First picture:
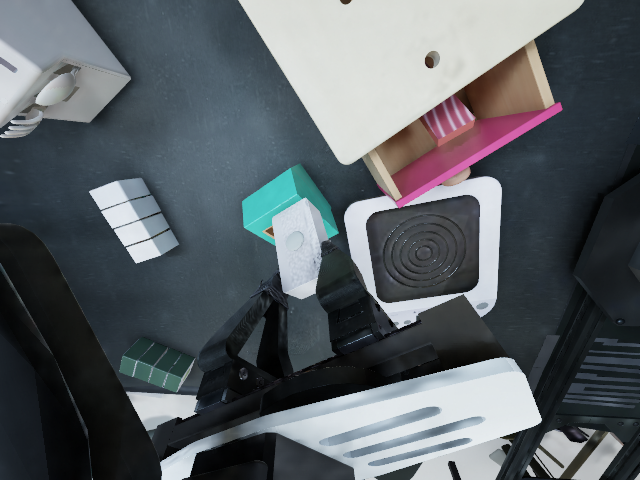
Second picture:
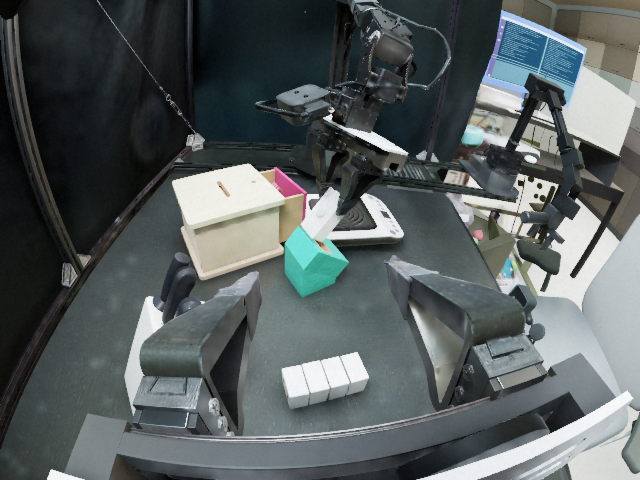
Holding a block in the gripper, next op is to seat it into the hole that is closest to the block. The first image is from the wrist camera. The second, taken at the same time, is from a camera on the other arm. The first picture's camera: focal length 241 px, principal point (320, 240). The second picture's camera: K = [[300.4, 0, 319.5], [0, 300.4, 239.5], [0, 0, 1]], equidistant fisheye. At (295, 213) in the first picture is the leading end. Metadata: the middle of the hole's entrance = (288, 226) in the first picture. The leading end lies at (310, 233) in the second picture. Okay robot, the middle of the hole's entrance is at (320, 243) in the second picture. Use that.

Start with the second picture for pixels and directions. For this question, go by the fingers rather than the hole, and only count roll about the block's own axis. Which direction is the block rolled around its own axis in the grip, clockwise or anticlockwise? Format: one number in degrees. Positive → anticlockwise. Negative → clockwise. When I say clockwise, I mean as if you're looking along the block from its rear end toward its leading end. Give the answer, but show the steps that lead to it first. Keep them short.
Across its leading end, its midline runs from (305, 226) to (316, 241)
Square in the fingers, that would run from (305, 226) to (316, 241)
So it's rolled about 0°
Answer: 0
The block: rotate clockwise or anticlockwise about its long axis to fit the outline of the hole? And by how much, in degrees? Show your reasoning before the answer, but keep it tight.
Across its leading end, its midline runs from (305, 226) to (316, 241)
Matched to the hole, that would run from (304, 226) to (316, 241)
So it's rolled about 1° clockwise
Answer: 1 deg anticlockwise
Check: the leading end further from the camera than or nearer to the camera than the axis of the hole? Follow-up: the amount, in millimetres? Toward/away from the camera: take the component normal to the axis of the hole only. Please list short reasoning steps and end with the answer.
The second picture: leading end at (310, 233), hole at (320, 243)
The first picture: leading end at (295, 213), hole at (288, 226)
Let g be the gap along the axis, d the offset away from the second picture's camera, and s the offset to the right in the second picture
s ≈ -19.9 mm
In the second picture it looks 1.8 mm out along the axis: 0.97 g + 0.25 d + 0.01 s = 1.8
In the first picture it looks 8.7 mm across the axis (right is positive): 0.94 d - 0.35 s = 8.7
Solving: g = 1.6 mm, d = 1.8 mm
Answer: 1.8 mm further
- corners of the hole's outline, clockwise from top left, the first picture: (264, 231), (297, 211), (310, 222), (280, 240)
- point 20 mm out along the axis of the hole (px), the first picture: (291, 244)
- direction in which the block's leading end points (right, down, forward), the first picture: [-0.22, -0.81, 0.55]
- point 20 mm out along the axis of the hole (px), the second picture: (329, 232)
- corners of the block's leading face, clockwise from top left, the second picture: (300, 224), (309, 228), (321, 243), (311, 239)
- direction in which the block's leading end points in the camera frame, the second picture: [-0.62, 0.75, 0.25]
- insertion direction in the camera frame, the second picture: [-0.61, 0.75, 0.25]
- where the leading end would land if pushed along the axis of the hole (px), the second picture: (310, 234)
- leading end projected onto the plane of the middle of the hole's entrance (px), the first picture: (295, 212)
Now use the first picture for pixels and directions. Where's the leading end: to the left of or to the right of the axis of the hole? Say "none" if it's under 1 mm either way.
right
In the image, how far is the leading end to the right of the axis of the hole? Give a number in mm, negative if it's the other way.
9.1
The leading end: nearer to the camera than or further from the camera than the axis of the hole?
nearer
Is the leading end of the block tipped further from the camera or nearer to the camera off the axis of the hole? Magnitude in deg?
1 deg nearer
